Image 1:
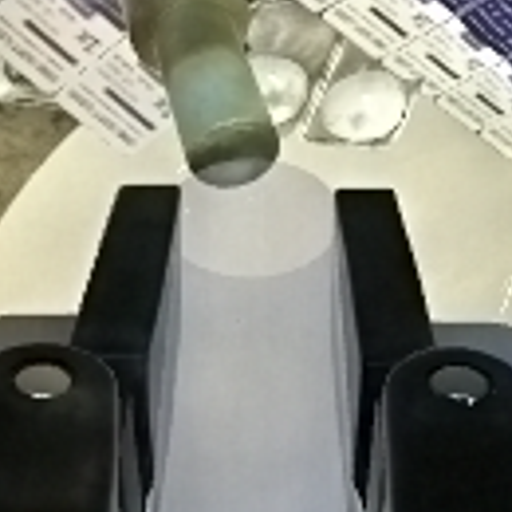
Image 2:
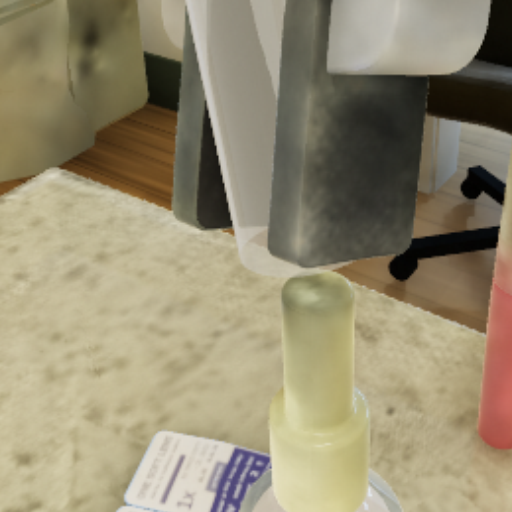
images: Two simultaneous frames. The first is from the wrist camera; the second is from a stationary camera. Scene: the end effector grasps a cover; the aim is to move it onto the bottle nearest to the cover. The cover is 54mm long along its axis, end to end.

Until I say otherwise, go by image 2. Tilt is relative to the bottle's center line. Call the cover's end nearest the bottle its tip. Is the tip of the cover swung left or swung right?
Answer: It's swung right.

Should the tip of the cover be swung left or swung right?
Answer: It should be swung left.

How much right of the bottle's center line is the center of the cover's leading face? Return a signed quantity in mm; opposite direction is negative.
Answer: -2

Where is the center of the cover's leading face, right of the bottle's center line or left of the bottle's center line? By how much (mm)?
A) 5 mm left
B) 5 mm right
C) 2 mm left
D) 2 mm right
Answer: C

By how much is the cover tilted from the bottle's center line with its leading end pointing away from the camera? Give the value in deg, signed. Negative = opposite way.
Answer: -10.3

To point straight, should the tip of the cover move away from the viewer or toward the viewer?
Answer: away

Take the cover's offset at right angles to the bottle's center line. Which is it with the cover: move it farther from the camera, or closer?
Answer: Move it farther from the camera, 1 mm.

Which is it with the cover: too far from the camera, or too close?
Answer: Too close to the camera, 1 mm.
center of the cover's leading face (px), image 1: (251, 221)
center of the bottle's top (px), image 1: (236, 158)
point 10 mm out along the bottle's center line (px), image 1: (254, 213)
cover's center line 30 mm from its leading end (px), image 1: (252, 429)
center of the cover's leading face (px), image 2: (307, 244)
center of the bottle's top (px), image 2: (317, 288)
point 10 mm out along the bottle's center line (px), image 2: (317, 238)
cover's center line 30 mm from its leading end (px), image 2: (274, 57)
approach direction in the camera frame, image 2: [0.00, 0.86, 0.52]
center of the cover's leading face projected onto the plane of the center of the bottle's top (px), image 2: (307, 292)
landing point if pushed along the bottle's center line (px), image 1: (233, 168)

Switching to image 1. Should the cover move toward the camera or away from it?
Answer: toward

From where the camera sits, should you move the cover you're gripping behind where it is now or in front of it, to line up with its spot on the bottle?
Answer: In front

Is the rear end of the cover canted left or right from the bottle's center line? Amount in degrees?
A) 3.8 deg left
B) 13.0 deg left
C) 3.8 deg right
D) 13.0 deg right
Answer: B
